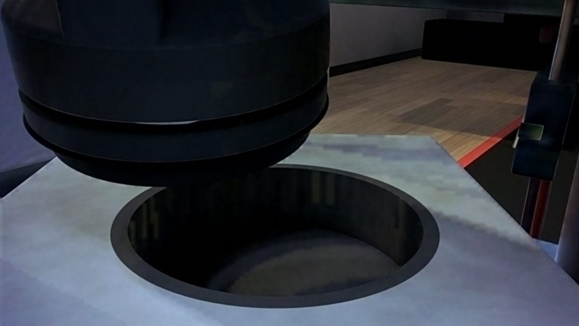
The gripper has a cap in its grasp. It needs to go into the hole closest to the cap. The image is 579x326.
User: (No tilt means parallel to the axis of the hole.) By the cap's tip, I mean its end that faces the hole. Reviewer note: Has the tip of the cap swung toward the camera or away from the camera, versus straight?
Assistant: The tip has swung 11° away from the camera.

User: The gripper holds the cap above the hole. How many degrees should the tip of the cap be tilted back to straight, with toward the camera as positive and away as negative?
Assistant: +11°

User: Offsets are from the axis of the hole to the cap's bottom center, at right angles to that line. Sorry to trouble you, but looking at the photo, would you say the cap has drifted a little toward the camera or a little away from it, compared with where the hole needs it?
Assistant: away

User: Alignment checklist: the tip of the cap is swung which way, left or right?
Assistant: right

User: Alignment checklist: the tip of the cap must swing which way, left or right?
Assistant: left

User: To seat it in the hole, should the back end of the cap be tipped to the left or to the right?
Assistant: right

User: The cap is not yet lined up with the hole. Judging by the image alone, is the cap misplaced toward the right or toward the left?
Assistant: Toward the left

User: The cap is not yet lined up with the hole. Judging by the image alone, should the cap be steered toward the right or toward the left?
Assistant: Toward the right
